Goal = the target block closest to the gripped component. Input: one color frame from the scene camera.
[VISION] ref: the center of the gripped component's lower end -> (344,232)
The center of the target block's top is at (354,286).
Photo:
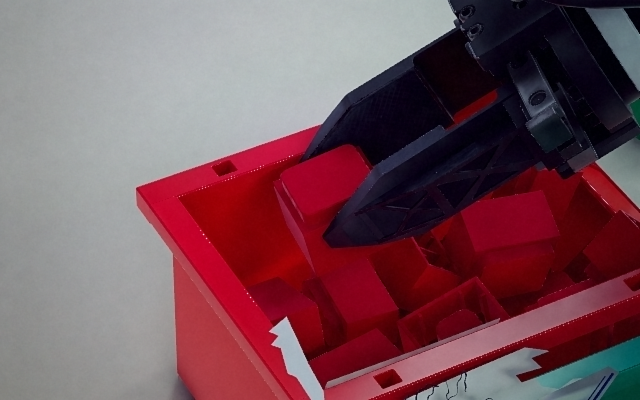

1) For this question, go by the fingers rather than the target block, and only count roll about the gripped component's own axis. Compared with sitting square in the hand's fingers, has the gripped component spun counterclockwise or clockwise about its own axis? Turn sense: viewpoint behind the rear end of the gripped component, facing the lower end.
counterclockwise
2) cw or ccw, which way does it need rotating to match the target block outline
ccw
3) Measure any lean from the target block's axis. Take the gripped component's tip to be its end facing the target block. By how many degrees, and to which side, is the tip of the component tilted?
14° to the right
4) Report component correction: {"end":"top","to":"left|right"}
{"end":"top","to":"right"}
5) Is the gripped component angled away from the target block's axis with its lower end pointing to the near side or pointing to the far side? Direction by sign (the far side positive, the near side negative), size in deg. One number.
-1
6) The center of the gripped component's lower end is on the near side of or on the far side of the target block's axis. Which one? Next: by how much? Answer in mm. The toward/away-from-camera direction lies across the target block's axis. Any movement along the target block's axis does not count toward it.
near side, 0.5 mm
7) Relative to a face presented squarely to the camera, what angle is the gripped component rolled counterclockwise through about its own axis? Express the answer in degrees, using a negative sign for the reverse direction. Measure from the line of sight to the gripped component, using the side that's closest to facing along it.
+9
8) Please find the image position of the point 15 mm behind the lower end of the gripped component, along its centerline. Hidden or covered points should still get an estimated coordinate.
(334,197)
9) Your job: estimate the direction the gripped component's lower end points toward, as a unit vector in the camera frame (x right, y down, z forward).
[0.24, 0.74, 0.63]
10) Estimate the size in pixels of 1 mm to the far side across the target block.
2.1
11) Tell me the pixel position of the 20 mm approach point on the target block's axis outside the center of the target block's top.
(355,242)
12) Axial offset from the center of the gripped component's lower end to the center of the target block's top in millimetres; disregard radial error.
24.9 mm
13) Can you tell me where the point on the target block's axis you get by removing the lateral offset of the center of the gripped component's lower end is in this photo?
(356,231)
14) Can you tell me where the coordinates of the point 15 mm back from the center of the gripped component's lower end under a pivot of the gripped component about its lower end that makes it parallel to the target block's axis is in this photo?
(345,197)
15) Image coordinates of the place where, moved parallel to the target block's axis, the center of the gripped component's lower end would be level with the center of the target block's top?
(343,287)
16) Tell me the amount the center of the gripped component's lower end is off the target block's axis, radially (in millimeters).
3.7 mm
